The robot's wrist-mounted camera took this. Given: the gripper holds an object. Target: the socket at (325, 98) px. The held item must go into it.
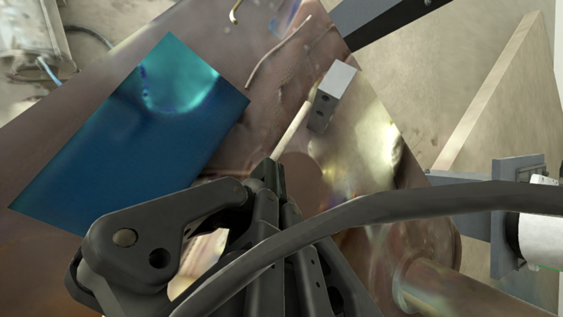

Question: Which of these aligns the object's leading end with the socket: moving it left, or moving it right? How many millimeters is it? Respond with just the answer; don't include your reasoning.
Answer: Right, 9 mm
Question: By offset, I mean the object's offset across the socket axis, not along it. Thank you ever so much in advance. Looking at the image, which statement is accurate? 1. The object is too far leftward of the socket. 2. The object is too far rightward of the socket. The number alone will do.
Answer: 1
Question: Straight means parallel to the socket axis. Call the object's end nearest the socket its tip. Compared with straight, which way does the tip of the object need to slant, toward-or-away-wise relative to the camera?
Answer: Away from the camera
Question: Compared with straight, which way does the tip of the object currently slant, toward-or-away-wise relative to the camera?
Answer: Toward the camera
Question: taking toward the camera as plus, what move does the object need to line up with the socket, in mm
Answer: -5 mm
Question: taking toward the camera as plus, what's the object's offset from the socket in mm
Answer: +5 mm
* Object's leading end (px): (308, 103)
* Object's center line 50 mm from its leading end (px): (271, 161)
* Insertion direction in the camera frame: [0.52, -0.82, 0.24]
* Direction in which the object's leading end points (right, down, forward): [0.53, -0.84, 0.07]
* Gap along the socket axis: 14 mm
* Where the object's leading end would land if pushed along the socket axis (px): (317, 88)
